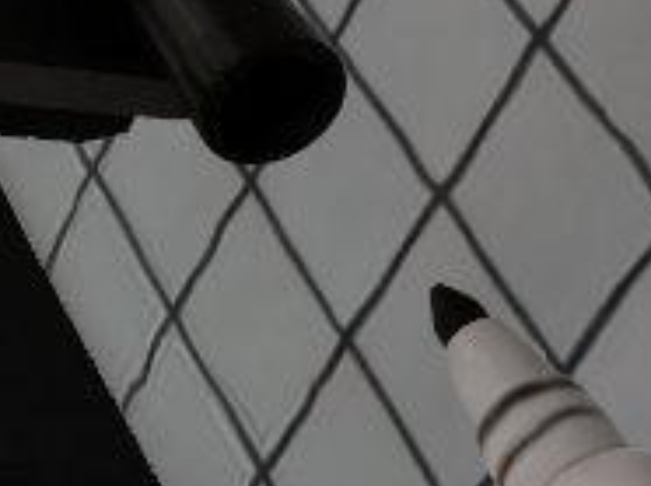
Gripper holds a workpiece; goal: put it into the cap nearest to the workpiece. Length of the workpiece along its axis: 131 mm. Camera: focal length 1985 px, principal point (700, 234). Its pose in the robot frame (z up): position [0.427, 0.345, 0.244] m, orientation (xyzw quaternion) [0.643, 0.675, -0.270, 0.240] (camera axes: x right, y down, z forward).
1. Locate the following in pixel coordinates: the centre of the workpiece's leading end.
(436, 288)

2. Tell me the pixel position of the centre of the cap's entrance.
(276, 106)

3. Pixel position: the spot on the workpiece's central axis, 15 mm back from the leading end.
(511, 393)

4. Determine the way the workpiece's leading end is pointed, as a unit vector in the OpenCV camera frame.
[-0.54, -0.64, 0.55]

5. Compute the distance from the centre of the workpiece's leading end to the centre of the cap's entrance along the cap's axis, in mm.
26 mm

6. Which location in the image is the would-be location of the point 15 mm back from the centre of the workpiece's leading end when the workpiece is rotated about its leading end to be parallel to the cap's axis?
(510, 393)

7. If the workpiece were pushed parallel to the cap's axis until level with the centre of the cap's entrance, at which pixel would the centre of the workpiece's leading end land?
(323, 129)

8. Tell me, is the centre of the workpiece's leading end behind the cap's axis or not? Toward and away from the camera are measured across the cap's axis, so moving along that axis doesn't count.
yes

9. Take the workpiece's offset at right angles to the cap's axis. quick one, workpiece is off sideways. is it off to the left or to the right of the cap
to the right

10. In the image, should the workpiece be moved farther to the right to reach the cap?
No

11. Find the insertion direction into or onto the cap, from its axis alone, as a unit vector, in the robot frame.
[-0.62, -0.79, -0.01]

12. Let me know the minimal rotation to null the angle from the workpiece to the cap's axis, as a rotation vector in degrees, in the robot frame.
[0, 0, 0]

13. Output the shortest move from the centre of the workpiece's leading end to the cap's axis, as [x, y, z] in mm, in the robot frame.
[-1.7, 1.2, 6.9]

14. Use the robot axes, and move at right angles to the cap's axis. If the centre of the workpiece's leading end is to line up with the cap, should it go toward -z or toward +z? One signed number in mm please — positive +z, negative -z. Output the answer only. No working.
+7
